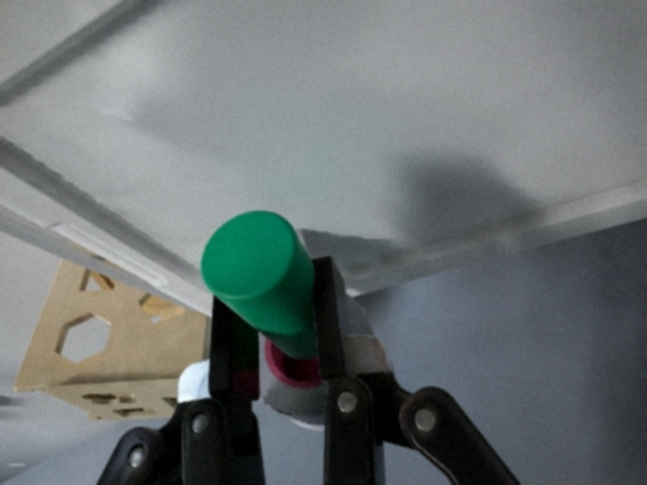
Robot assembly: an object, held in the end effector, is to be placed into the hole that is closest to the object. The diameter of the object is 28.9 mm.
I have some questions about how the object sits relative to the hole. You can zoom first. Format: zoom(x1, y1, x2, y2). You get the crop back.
zoom(180, 210, 420, 450)
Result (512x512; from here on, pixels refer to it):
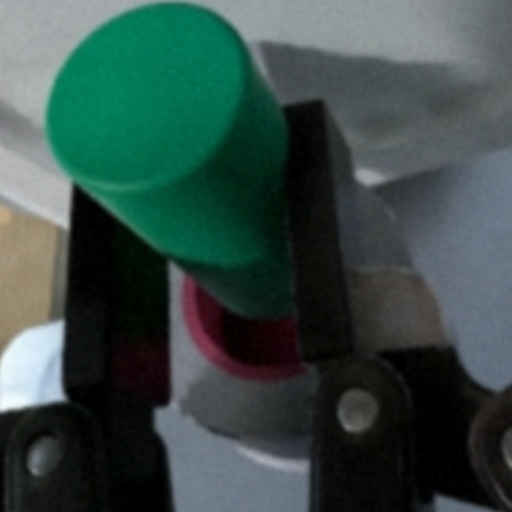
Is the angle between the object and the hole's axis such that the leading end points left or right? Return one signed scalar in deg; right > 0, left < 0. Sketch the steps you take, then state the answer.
Leading end at [273, 245]
50 mm back along its center line: [176, 128]
If it were straight, that would be at [197, 116]
The difference has a component of 20.8 px left
At about 6.83 px/mm, that's 20.8 / 6.83 = 3.0 mm
Its rear end leans asin(3.0 / 50) = 3° that way, so its leading end points right
So: 3
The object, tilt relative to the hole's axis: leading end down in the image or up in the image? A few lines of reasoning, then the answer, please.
Leading end at [273, 245]
50 mm back along its center line: [176, 128]
If it were straight, that would be at [197, 116]
The difference has a component of 10.0 px down in the image
At about 6.17 px/mm, that's 10.0 / 6.17 = 1.6 mm
Its rear end leans asin(1.6 / 50) = 2° that way, so its leading end points up in the image
So: Up
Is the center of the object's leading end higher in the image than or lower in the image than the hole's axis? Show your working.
Leading end at [273, 245], hole at [270, 284]
Gap along the axis ≈ 4.3 mm
Pushed straight in, it lands at [277, 253]
Its miss has a component of 30.5 px up in the image
Scale that way ≈ 4.96 px/mm
Offset = 30.5 / 4.96 = 6.1 mm
So: Higher
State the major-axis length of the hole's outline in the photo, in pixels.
160 px
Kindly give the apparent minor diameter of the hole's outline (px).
147 px
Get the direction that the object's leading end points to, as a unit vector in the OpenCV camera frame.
[0.24, 0.51, 0.82]
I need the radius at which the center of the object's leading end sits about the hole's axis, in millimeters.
6.3 mm
